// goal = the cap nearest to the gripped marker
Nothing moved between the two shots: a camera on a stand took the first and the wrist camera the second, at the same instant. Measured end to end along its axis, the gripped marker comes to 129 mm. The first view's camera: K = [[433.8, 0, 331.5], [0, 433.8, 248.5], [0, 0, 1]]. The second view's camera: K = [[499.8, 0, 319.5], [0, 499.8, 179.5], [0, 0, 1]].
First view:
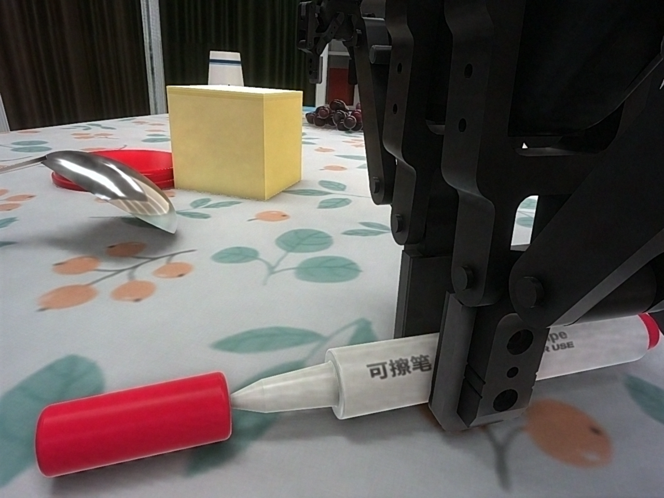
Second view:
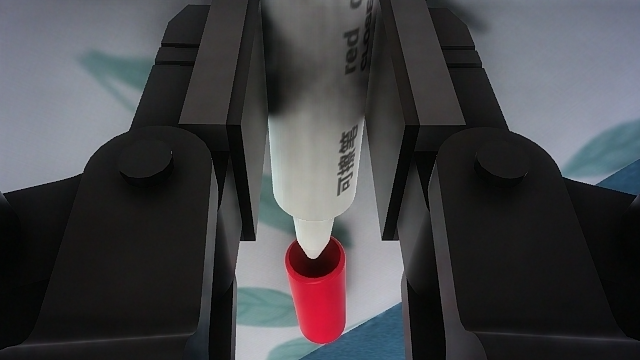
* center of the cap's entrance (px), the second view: [314, 255]
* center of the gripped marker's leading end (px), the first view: [230, 401]
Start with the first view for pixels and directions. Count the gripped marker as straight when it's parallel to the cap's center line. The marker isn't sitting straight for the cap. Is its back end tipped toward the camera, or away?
Toward
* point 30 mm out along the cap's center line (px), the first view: [342, 379]
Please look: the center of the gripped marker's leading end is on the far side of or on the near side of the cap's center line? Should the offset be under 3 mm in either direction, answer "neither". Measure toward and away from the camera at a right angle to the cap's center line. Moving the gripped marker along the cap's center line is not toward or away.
neither
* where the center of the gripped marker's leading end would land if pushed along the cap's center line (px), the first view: [226, 402]
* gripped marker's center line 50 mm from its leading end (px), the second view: [316, 102]
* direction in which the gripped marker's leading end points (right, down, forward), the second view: [-0.02, 0.65, 0.76]
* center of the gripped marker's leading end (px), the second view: [312, 254]
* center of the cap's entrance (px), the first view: [227, 403]
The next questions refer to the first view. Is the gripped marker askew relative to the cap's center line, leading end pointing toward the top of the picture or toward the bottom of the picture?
up
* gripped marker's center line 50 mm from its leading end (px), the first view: [417, 368]
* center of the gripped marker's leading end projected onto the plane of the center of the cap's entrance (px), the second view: [313, 255]
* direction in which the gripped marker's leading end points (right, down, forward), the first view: [-0.96, 0.09, -0.26]
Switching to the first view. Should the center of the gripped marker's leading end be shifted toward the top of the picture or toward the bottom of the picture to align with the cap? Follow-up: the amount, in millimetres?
0 mm
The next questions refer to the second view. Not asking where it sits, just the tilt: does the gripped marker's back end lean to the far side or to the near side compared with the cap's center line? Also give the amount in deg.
near side, 2.1°
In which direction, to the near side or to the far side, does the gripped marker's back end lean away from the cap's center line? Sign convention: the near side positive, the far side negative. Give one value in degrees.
2.1
